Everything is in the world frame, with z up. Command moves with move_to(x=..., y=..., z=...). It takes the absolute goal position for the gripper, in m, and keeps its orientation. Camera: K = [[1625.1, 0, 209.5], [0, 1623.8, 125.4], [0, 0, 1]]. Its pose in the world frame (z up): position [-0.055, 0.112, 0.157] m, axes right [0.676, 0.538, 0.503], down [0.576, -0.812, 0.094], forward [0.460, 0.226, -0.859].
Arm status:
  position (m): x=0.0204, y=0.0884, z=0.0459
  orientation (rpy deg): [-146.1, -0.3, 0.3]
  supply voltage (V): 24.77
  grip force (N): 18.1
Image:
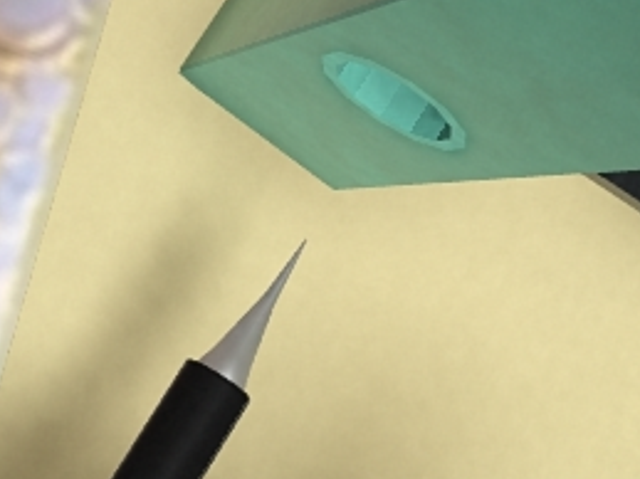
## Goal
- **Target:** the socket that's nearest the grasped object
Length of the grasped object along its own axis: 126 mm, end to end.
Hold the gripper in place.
move_to(x=0.0204, y=0.0884, z=0.0459)
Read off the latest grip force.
18.1 N
